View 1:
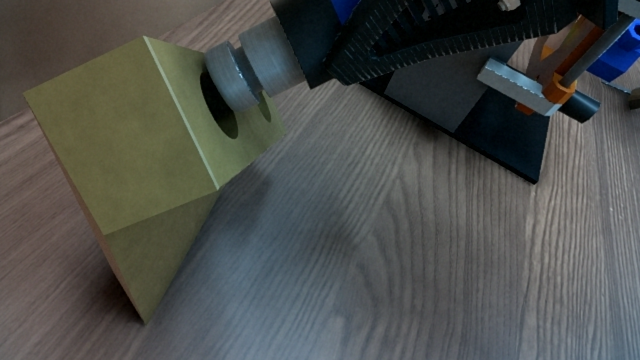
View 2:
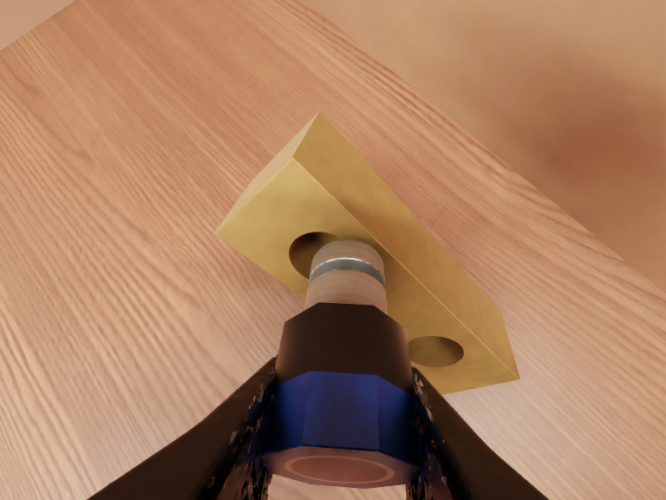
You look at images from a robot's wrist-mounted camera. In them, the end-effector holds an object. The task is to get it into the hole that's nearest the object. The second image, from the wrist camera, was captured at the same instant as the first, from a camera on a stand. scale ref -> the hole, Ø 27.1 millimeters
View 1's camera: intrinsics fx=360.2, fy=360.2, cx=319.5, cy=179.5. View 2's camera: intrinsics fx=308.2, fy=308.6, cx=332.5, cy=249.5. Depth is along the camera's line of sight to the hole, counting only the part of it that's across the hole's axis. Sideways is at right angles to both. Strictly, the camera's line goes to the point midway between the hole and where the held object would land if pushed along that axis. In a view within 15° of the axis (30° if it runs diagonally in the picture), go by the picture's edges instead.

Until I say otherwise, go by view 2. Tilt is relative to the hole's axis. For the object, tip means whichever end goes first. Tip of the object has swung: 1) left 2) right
1
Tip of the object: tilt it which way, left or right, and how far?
6.0° to the right
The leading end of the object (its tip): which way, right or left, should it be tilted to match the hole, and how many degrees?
Right, 6.0°
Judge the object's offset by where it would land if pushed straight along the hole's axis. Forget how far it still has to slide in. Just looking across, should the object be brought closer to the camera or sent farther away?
farther away
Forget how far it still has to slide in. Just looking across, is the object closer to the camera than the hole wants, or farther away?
closer
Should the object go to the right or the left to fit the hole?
It should go to the left.
